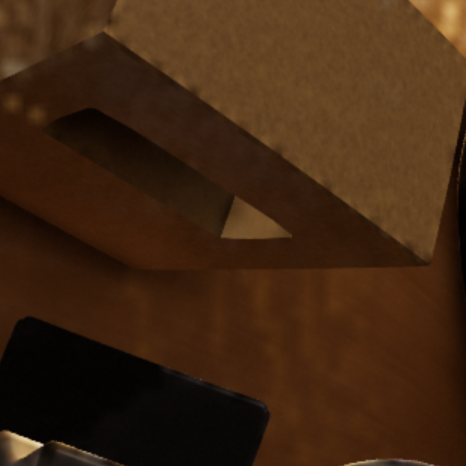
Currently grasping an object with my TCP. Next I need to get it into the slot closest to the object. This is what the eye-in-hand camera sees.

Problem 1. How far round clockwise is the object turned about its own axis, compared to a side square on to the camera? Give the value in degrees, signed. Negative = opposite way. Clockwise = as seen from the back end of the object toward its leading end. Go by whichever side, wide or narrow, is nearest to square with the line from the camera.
-3.4
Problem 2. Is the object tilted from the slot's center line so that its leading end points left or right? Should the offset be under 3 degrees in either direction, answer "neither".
neither
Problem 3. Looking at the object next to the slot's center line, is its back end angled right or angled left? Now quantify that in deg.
left, 0.6 degrees
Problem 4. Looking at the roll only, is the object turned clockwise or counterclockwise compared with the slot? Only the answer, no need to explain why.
counterclockwise
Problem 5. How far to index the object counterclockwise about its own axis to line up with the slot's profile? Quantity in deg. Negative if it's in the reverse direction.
-37.6
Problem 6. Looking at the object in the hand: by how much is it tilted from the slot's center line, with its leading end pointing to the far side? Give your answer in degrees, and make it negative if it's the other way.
-2.7
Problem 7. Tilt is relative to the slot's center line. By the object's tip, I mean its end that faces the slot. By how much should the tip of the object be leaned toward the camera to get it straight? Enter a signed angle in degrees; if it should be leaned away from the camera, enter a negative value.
-2.7°
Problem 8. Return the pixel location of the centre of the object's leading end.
[147, 363]
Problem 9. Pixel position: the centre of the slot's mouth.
[168, 182]
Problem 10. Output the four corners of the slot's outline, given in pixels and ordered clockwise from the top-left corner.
[33, 126], [95, 105], [298, 236], [223, 240]
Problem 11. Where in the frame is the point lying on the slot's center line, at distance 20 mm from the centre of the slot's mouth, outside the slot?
[130, 284]
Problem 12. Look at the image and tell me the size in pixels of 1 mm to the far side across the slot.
1.9
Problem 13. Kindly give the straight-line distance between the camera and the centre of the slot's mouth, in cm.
14.5 cm
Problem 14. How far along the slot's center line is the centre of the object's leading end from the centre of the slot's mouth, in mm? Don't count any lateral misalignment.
32.1 mm
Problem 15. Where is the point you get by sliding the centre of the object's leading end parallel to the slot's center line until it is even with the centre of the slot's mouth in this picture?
[207, 195]
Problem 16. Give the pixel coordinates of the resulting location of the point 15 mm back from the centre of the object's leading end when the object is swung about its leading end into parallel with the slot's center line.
[116, 445]
